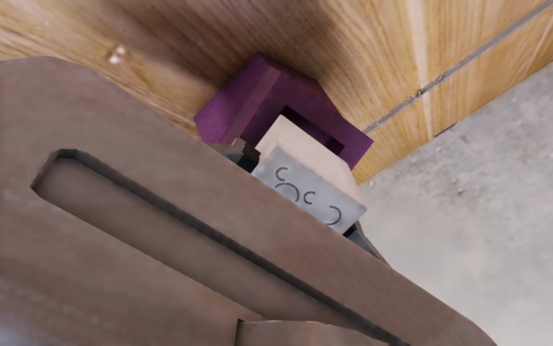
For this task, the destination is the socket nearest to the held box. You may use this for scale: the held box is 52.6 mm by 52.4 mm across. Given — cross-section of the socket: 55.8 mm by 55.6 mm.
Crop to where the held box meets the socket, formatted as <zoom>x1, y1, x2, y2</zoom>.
<zoom>170, 20, 390, 240</zoom>
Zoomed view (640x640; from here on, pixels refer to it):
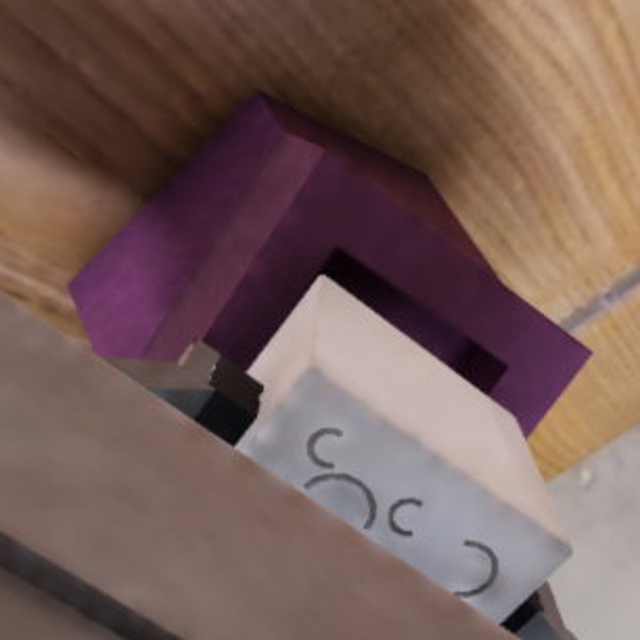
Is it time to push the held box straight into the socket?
No. Tilt the held box's back end 17° right, pivoting on its leading end. Move the held box 8.3 mm right. Then push it straight in.
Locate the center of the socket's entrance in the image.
(358, 406)
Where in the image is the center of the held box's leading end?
(346, 437)
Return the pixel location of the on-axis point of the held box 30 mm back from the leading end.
(345, 505)
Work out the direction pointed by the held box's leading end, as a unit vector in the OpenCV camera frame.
[0.04, -0.43, 0.90]
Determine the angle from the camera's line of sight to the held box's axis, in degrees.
25°
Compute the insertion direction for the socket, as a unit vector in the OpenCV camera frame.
[-0.26, -0.42, 0.87]
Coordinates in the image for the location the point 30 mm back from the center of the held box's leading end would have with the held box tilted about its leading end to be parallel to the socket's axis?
(393, 503)
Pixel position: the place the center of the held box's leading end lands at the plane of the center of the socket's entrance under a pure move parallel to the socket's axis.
(325, 408)
